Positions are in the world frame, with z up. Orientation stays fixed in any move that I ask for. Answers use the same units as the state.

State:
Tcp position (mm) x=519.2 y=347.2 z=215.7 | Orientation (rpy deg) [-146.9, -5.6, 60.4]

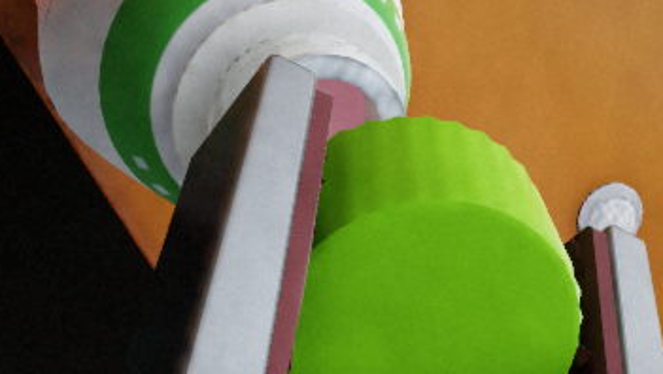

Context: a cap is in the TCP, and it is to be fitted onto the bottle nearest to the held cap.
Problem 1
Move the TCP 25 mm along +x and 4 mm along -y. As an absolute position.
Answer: x=544.2 y=343.2 z=215.7
